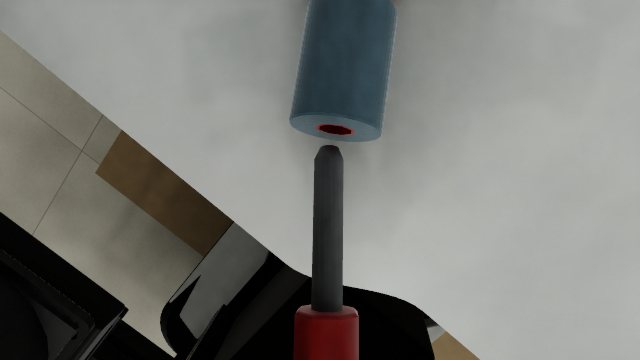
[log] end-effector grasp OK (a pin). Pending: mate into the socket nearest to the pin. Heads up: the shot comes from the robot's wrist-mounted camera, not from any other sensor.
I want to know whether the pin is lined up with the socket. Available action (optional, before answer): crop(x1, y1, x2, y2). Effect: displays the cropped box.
crop(240, 100, 420, 280)
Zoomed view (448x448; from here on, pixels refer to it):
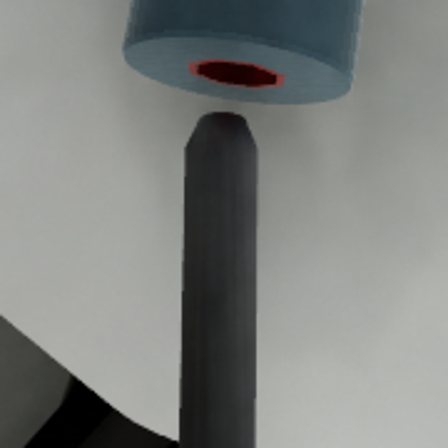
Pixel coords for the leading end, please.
x=222, y=117
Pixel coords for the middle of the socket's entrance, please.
x=236, y=74
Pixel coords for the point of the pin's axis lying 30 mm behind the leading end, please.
x=218, y=389
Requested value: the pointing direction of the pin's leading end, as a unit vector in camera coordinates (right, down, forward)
[0.02, -0.99, 0.16]
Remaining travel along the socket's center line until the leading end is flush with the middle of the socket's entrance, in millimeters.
4.1 mm
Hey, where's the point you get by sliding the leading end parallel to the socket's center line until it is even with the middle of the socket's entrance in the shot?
x=227, y=82
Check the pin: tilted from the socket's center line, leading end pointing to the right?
no
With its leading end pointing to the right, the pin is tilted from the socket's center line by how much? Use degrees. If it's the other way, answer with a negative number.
-7.5
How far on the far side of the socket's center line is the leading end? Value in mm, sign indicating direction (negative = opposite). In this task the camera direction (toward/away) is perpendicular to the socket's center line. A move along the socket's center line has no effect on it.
3.8
